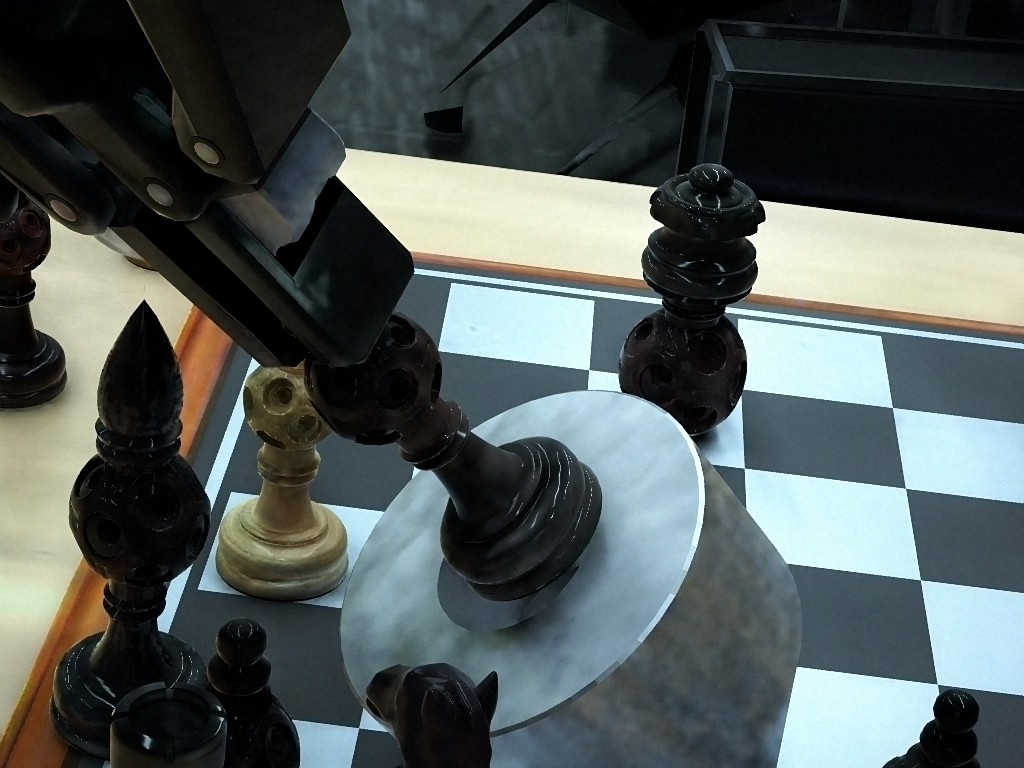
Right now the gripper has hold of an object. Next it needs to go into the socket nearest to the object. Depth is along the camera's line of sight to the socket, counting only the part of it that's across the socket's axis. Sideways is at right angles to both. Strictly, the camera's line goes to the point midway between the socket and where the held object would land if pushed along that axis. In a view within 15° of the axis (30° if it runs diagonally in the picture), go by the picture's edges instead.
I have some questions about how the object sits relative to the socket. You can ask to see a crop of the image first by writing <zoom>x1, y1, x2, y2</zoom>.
<zoom>280, 210, 800, 730</zoom>
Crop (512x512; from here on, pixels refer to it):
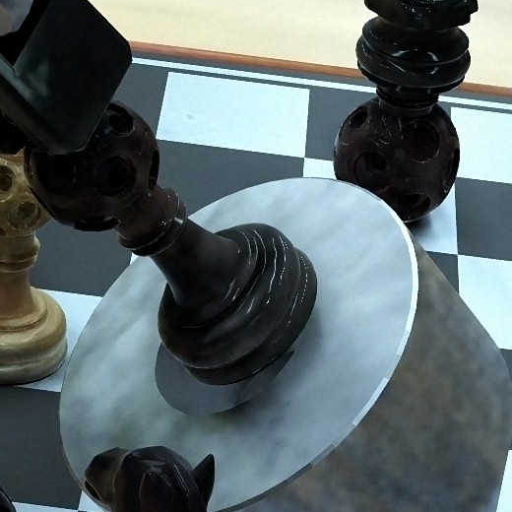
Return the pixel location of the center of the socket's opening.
(230, 340)
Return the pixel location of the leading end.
(251, 318)
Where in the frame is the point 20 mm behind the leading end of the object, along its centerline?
(182, 250)
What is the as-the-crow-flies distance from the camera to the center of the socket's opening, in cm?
38.2 cm
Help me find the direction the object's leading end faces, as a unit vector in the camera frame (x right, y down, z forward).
[0.59, 0.61, 0.54]
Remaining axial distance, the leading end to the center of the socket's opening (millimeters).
5 mm
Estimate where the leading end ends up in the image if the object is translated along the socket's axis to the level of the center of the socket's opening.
(267, 335)
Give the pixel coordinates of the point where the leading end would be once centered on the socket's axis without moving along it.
(214, 323)
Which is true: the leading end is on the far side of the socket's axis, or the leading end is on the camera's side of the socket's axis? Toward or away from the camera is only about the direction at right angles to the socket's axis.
Camera's side
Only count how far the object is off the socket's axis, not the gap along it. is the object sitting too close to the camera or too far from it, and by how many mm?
too close to the camera, 6 mm
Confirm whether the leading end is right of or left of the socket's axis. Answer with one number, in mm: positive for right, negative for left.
+5
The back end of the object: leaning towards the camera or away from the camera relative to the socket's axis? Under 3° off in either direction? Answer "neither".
Away
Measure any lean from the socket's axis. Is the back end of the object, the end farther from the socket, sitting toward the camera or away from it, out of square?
Away from it
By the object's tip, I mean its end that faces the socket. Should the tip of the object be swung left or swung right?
It should be swung left.
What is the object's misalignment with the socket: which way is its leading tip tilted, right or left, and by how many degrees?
Right, 3 degrees
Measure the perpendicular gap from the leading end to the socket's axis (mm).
8
